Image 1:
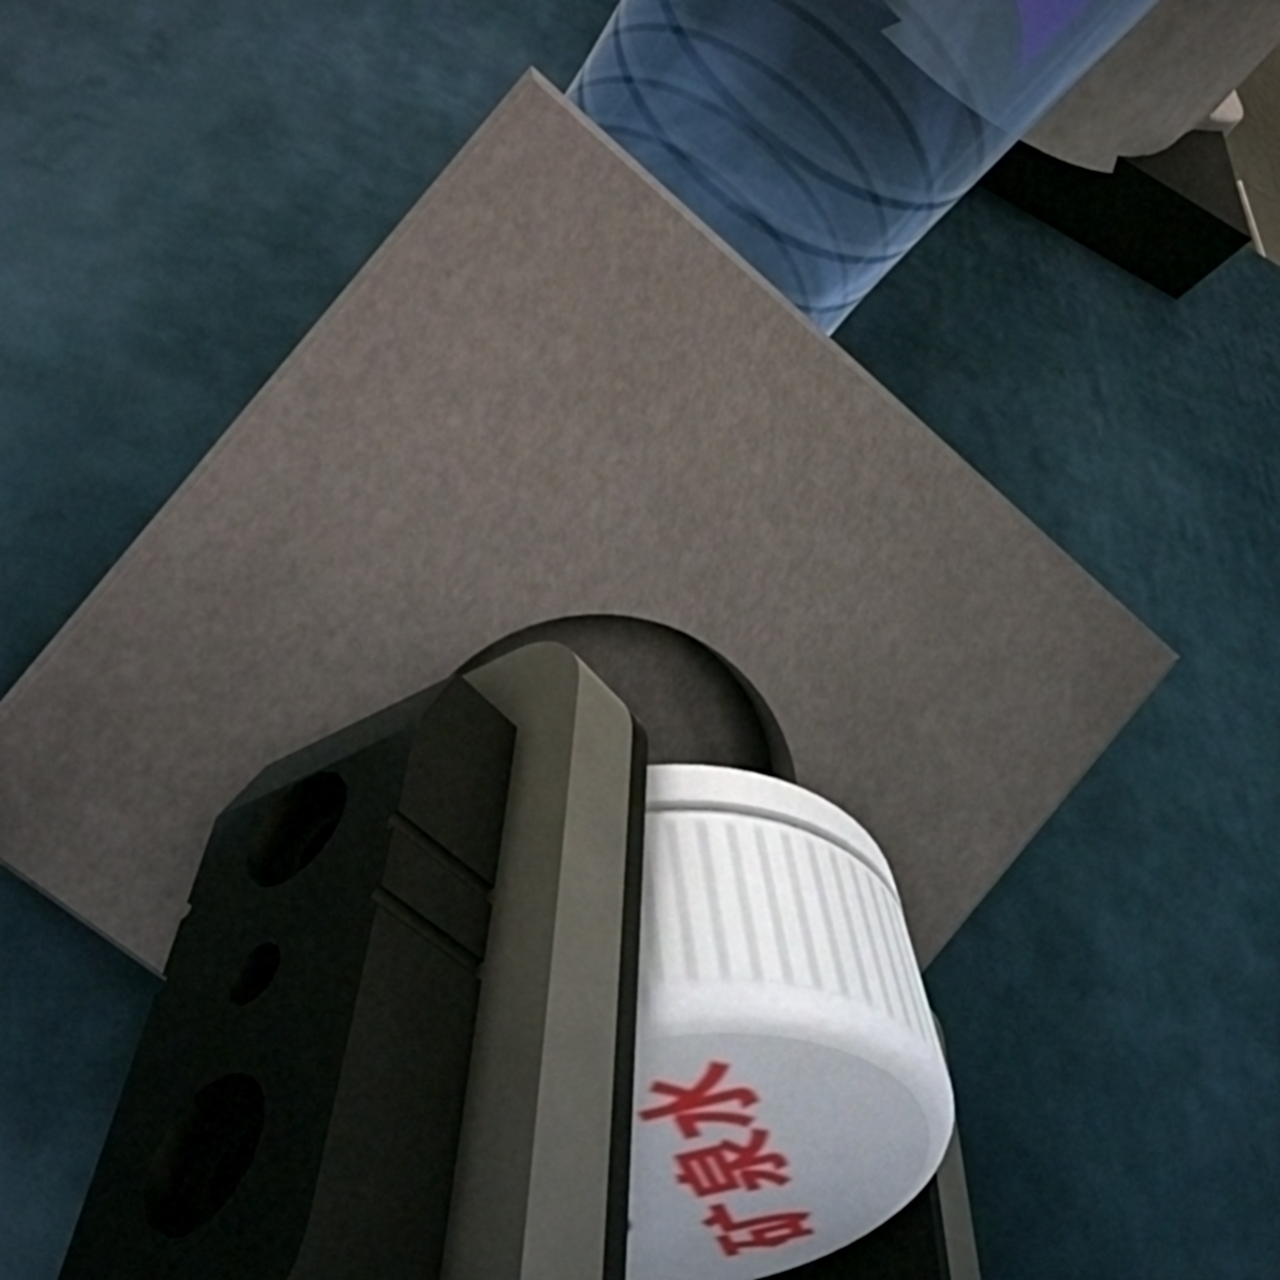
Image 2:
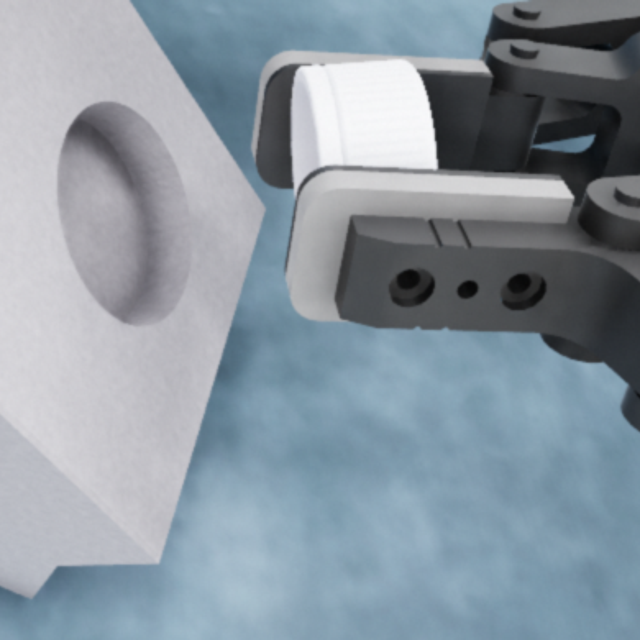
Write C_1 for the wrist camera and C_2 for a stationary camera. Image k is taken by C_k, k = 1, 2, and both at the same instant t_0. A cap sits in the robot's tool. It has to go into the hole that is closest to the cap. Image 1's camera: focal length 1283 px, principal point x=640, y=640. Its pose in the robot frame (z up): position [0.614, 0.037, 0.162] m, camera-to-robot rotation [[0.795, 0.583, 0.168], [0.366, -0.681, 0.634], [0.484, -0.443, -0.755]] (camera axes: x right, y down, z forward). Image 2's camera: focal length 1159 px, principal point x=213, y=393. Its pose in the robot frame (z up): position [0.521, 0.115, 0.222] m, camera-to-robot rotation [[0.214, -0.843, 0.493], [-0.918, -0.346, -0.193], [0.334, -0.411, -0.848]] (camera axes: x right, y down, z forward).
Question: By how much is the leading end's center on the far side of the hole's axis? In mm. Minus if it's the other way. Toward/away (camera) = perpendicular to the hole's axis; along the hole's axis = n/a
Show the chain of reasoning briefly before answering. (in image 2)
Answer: Image 2: leading end at x=306, y=176, hole at x=129, y=214
Image 1: leading end at x=650, y=935, hole at x=597, y=820
Let g be the gap along the axis, d the offset away from image 2's camera, and s the offset downward in image 2
s ≈ 0.0 mm
In image 2 it looks 28.0 mm out along the axis: 0.82 g + 0.57 d = 28.0
In image 1 it looks 8.5 mm out along the axis: 0.26 g + 0.94 d - 0.22 s = 8.5
Solving: g = 34.5 mm, d = -0.5 mm
=> -0.5
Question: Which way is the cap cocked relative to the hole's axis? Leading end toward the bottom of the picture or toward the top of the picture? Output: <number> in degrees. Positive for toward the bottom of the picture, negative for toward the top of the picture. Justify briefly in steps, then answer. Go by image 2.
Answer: Leading end at x=306, y=176
10 mm back along its center line: x=369, y=170
If it were straight, that would be at x=364, y=163
The difference has a component of 8.0 px toward the bottom of the picture
At about 6.6 px/mm, that's 8.0 / 6.6 = 1.2 mm
Its tail end leans asin(1.2 / 10) = 7° that way, so its leading end points toward the top of the picture
=> -7
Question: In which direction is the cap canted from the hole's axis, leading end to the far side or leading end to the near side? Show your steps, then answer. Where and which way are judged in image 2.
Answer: If it were straight, the cap would be seen about 64° from end-on
It's seen about 98° from end-on
Its tail end leans 98 - 64 = 34° to the far side, so its leading end points to the near side
=> near side
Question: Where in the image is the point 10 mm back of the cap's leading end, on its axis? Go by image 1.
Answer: x=666, y=1068
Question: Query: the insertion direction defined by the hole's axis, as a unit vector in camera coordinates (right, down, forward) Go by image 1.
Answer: [-0.14, -0.10, 0.99]
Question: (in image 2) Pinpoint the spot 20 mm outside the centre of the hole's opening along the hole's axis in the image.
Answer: x=229, y=192
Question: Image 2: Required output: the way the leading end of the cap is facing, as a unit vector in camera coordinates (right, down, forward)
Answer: [-0.99, 0.10, -0.04]
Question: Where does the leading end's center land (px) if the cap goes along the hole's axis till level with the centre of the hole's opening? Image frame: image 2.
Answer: x=129, y=214
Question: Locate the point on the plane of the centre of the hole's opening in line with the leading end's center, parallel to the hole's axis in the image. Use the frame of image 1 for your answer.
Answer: x=597, y=817
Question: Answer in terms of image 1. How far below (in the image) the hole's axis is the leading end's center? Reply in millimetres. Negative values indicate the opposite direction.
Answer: -0.3
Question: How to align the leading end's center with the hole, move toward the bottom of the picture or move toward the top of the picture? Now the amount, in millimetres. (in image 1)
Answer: 0.3 mm down
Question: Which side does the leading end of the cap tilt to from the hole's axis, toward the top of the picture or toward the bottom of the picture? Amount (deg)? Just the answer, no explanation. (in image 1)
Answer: 34 degrees up
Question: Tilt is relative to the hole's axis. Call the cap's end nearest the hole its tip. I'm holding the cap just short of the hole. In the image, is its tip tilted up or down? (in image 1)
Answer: Up
